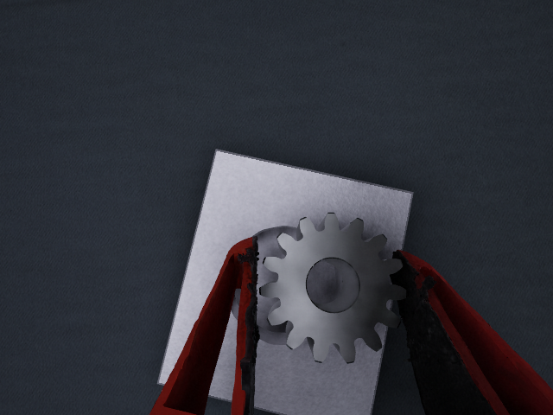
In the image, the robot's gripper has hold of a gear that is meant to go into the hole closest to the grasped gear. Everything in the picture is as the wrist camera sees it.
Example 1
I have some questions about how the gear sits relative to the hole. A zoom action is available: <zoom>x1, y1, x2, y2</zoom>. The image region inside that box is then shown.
<zoom>160, 95, 480, 415</zoom>
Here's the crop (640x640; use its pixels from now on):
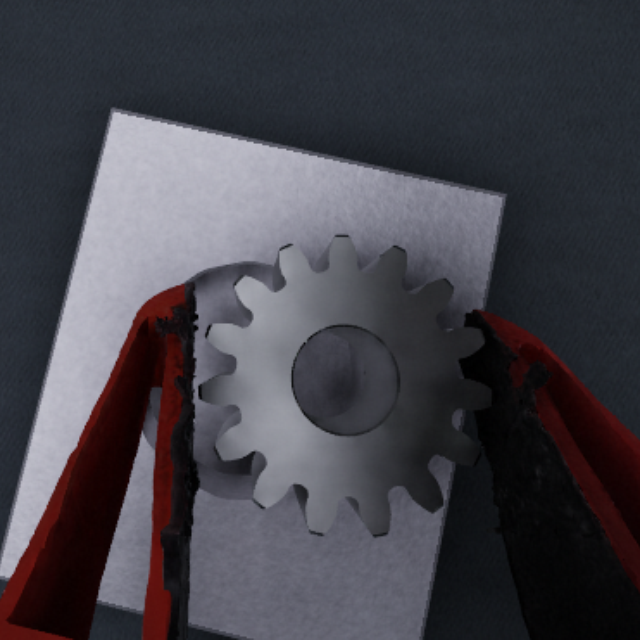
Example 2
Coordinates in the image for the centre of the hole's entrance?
(248, 379)
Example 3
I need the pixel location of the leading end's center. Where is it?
(323, 374)
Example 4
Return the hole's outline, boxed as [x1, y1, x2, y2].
[132, 261, 365, 499]
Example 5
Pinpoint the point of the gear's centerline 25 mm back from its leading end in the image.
(344, 379)
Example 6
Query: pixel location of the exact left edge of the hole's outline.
(131, 378)
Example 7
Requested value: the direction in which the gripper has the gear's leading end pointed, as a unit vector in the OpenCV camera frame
[0.02, 0.21, 0.98]
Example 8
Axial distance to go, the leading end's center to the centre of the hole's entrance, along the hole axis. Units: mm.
Unclear from nearly end-on: roughly 1 to 14 mm. A side view would settle it.
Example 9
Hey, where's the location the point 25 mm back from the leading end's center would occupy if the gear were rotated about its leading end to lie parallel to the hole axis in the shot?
(346, 400)
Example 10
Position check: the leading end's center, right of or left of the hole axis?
Right
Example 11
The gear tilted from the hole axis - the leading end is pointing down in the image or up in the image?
Down
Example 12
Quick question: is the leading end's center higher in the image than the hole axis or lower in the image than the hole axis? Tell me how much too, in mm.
Higher, 1.6 mm
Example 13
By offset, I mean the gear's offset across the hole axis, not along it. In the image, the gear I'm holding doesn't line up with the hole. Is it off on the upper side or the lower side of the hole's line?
upper
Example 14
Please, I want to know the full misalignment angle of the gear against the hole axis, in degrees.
6.8°
